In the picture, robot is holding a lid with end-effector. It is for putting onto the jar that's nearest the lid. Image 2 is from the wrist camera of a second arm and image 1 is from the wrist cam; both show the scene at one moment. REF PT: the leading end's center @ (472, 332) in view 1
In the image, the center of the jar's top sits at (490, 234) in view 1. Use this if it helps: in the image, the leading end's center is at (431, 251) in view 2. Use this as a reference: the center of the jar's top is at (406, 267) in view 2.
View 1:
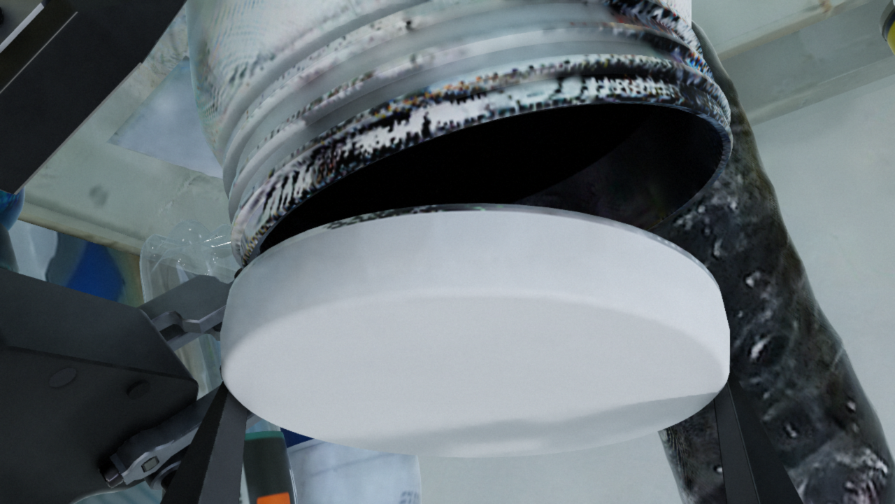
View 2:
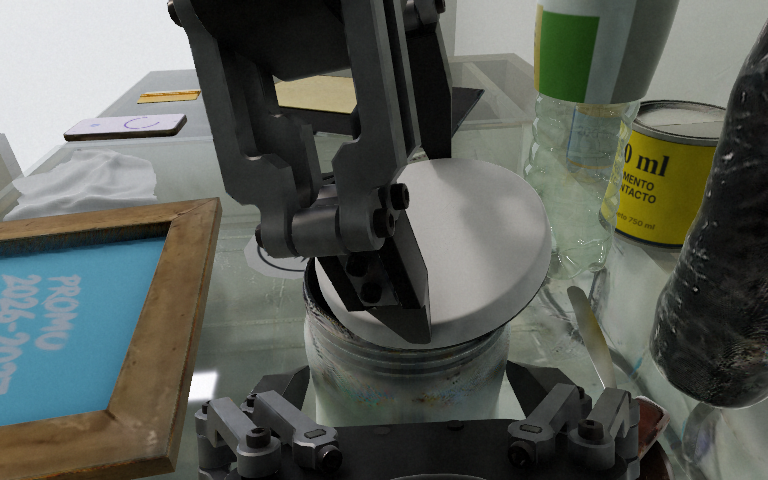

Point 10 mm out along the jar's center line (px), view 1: (506, 288)
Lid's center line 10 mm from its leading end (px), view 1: (472, 385)
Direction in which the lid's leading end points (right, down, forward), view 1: [0.01, -0.87, 0.49]
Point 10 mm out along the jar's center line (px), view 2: (406, 247)
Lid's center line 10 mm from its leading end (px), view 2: (426, 233)
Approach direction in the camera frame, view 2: [0.03, 0.84, 0.54]
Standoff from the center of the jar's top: 13.8 mm
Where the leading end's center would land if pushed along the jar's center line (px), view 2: (430, 280)
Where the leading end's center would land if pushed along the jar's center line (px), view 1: (453, 263)
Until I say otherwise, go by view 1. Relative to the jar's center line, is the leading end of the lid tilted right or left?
Right
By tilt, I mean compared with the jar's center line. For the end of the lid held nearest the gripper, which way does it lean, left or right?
left
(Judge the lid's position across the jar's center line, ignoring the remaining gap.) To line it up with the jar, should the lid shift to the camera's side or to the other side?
the camera's side
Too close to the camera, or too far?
Too far.
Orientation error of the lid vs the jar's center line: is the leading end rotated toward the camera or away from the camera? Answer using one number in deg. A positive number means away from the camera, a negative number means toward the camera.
+12
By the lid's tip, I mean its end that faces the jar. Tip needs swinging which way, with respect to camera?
Toward the camera.
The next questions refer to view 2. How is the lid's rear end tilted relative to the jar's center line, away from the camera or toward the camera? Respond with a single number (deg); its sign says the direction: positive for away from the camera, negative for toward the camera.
-12
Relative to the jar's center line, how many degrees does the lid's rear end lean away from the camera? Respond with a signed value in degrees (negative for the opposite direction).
-12
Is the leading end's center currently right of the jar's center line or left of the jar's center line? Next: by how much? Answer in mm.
Right, 9.8 mm
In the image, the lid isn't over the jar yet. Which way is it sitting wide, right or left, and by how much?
Right, 9.8 mm
